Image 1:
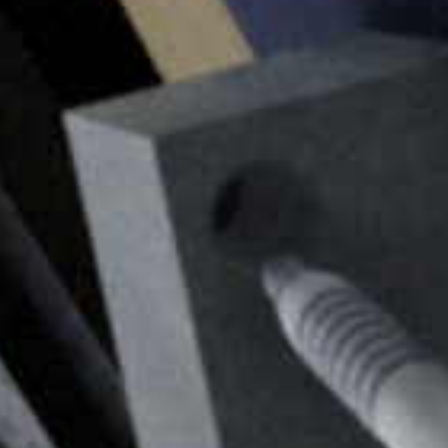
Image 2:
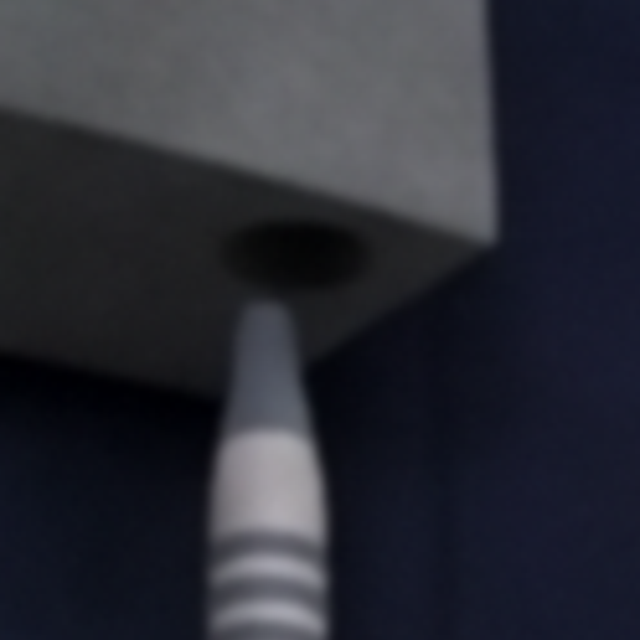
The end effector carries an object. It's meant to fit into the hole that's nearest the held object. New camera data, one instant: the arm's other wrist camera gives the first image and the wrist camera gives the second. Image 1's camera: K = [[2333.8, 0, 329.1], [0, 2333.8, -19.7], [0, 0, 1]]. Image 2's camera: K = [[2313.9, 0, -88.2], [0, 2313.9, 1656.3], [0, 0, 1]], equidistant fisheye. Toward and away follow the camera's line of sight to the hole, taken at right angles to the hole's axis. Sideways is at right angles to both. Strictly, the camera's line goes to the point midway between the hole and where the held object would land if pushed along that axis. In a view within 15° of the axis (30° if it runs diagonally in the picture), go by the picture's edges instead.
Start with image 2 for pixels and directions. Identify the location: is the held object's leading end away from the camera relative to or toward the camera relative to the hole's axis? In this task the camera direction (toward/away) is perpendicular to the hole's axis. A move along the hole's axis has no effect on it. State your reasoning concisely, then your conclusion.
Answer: Image 2: leading end at (265, 309), hole at (296, 256)
Image 1: leading end at (278, 272), hole at (267, 217)
Let g be the gap along the axis, d the offset away from image 2's camera, and s the offset to the right in image 2
s ≈ -2.6 mm
In image 2 it looks 4.6 mm out along the axis: 0.89 g + 0.47 d = 4.6
In image 1 it looks 5.3 mm across the axis (down is positive): -0.9 d - 0.44 s = 5.3
Solving: g = 7.6 mm, d = -4.6 mm
Final answer: toward

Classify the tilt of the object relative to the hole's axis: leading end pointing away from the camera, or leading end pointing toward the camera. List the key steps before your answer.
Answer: If it were straight, the object would be seen about 64° from end-on
It's seen about 55° from end-on
Its back end leans 64 - 55 = 9° toward the camera, so its leading end points away from the camera
Final answer: away

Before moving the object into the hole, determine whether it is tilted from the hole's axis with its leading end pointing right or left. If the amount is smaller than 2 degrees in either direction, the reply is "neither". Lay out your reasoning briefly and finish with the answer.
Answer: Leading end at (265, 309)
20 mm back along its center line: (267, 511)
If it were straight, that would be at (265, 526)
The difference has a component of 1.9 px right
At about 12.65 px/mm, that's 1.9 / 12.65 = 0.2 mm
Its back end leans asin(0.2 / 20) = 1° that way, so its leading end points left
Final answer: neither
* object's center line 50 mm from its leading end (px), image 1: (417, 407)
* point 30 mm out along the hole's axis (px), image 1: (371, 254)
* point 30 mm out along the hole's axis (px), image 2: (297, 573)
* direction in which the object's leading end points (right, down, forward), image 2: [0.05, -1.00, 0.02]
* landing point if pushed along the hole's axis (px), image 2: (265, 231)
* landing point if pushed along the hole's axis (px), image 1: (254, 262)
